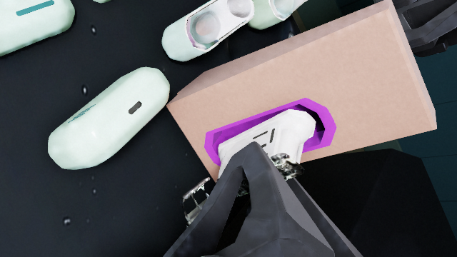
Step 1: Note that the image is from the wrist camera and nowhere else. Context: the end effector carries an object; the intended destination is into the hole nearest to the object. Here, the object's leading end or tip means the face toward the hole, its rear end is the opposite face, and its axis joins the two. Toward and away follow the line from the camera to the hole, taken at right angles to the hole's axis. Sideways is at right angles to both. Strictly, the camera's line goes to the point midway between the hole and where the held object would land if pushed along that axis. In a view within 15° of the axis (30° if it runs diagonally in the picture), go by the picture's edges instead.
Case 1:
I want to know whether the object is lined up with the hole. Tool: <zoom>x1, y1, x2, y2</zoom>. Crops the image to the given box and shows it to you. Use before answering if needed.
<zoom>160, 0, 350, 190</zoom>
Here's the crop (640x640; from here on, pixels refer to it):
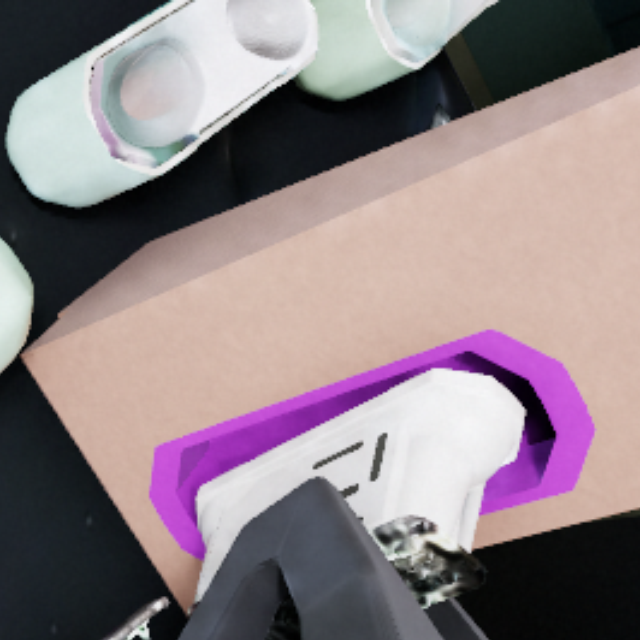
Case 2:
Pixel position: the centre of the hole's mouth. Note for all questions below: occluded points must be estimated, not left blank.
(351, 466)
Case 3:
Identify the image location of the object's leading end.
(349, 465)
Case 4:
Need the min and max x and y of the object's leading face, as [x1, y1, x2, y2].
[201, 366, 522, 547]
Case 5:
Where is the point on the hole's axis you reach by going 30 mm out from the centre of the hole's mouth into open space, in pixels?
(280, 591)
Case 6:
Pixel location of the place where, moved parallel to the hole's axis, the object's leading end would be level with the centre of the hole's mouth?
(358, 450)
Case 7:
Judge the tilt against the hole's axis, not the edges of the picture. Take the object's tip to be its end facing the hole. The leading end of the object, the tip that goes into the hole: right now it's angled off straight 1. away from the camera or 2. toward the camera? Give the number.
2
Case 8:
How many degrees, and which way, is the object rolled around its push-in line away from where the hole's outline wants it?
10° counterclockwise.
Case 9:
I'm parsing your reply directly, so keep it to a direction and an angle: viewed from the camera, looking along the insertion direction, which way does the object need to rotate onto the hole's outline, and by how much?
clockwise 10°
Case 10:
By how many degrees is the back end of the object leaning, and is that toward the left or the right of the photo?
13°, toward the right.
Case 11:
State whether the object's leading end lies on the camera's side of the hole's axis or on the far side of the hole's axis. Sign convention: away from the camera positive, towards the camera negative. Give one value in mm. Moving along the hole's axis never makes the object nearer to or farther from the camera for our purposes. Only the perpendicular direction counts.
-3.2
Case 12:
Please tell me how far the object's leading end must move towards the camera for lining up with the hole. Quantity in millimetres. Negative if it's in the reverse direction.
-3.2
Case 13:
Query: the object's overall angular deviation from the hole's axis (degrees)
17
